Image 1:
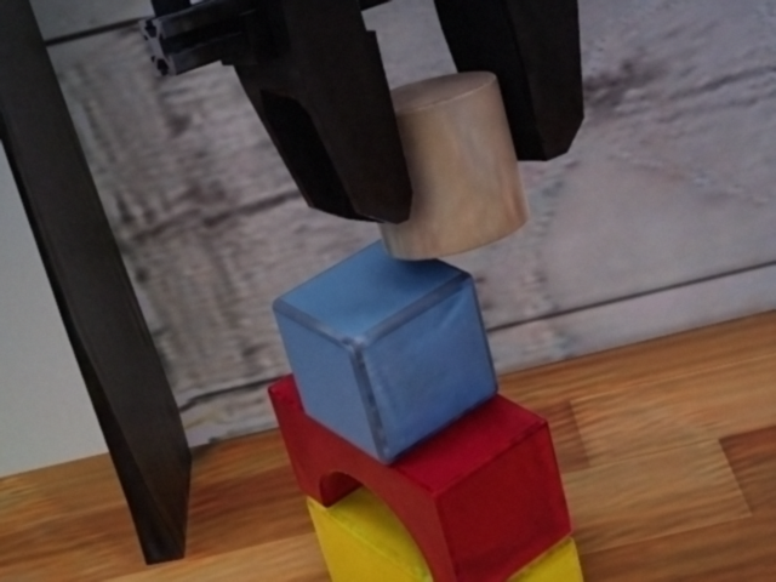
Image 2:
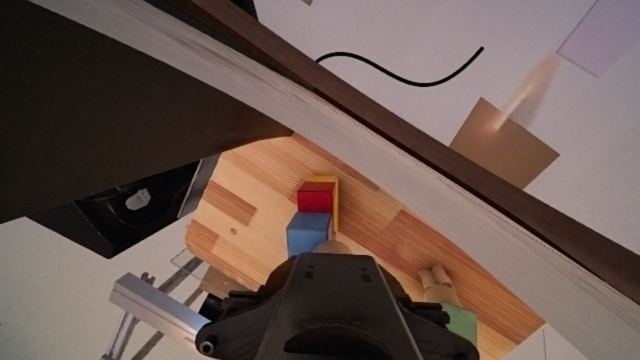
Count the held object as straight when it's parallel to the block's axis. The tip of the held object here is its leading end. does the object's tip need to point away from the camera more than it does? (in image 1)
yes
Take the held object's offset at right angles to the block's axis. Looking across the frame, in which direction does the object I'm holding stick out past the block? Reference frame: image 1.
To the right.
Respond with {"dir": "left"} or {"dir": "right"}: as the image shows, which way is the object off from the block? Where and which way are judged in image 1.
{"dir": "right"}
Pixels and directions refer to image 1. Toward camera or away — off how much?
4 mm away from the camera.
